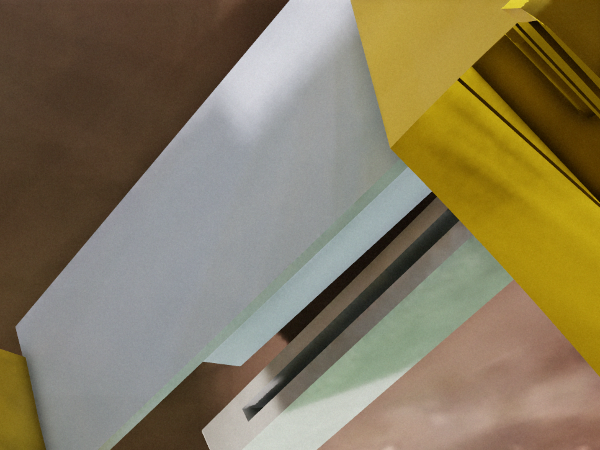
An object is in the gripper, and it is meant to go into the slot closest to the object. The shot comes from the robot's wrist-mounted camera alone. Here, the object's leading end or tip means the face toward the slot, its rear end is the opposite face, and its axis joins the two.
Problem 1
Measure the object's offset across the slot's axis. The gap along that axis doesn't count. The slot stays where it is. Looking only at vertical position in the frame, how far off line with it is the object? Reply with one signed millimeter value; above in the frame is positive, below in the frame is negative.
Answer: +8.0 mm

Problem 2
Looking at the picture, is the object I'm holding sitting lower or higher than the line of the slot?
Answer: higher

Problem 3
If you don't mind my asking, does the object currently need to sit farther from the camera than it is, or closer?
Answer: farther

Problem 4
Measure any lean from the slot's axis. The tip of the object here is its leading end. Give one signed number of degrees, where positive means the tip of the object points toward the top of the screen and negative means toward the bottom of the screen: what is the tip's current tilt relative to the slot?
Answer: -4
